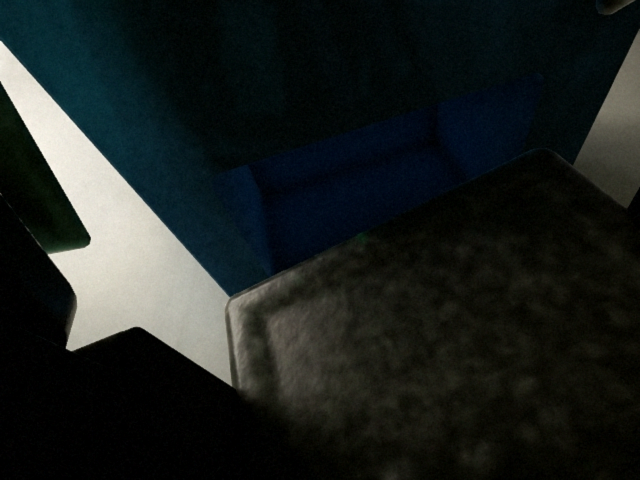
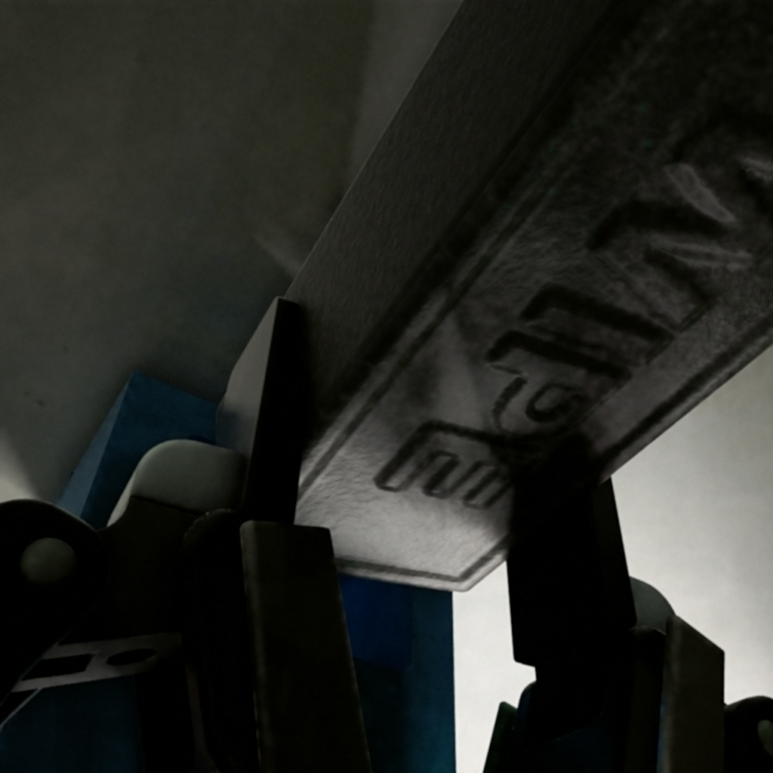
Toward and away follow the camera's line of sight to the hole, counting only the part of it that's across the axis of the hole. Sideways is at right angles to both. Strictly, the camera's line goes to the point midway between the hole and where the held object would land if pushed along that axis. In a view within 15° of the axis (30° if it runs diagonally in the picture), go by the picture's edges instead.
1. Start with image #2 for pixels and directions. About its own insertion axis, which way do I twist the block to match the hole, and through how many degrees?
Clockwise, through 10 degrees.
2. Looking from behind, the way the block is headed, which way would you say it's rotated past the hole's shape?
Counterclockwise.
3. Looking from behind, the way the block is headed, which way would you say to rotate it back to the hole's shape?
Clockwise.
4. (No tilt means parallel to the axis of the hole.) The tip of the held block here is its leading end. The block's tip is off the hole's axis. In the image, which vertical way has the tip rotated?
Down
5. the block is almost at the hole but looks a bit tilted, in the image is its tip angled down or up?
its tip is angled down.
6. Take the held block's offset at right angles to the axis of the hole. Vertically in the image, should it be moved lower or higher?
Lower
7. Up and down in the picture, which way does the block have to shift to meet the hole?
Down
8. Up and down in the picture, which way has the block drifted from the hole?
Up
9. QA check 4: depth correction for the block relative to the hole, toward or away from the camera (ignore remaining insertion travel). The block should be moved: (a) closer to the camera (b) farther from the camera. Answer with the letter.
a
